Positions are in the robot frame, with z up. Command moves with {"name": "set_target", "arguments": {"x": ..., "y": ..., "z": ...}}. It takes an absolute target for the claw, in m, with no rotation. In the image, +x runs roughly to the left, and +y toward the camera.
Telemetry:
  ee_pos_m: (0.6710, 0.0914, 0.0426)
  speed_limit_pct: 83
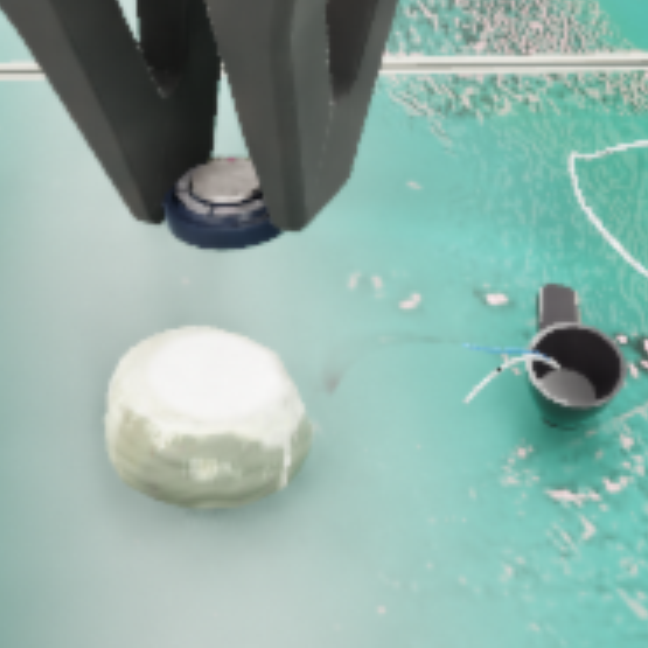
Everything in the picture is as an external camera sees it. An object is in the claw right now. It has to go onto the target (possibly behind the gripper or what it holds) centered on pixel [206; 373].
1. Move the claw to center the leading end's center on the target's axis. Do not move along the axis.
{"name": "set_target", "arguments": {"x": 0.6722, "y": 0.0859, "z": 0.0426}}

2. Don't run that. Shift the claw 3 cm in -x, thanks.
{"name": "set_target", "arguments": {"x": 0.6410, "y": 0.0914, "z": 0.0426}}
